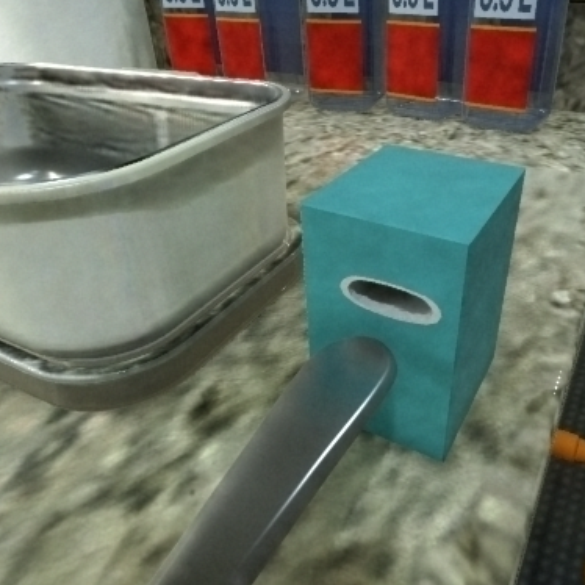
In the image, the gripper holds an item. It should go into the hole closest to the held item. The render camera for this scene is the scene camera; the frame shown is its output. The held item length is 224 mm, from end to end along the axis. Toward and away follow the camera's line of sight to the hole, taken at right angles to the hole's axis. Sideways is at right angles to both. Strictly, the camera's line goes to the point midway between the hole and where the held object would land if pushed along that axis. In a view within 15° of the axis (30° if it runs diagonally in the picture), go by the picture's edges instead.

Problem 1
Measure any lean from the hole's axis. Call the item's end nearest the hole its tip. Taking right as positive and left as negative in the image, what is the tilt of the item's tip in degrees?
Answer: -1.7°

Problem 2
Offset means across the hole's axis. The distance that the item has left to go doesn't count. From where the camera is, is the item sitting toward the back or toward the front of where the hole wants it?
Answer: back

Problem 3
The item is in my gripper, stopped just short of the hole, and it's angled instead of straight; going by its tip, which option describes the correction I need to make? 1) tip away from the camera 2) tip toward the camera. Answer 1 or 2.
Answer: 2

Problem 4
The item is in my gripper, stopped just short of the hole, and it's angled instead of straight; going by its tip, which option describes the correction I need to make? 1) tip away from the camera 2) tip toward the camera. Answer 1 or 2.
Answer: 2

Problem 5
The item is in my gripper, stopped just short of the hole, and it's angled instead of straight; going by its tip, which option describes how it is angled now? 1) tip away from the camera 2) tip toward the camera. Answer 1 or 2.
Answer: 1
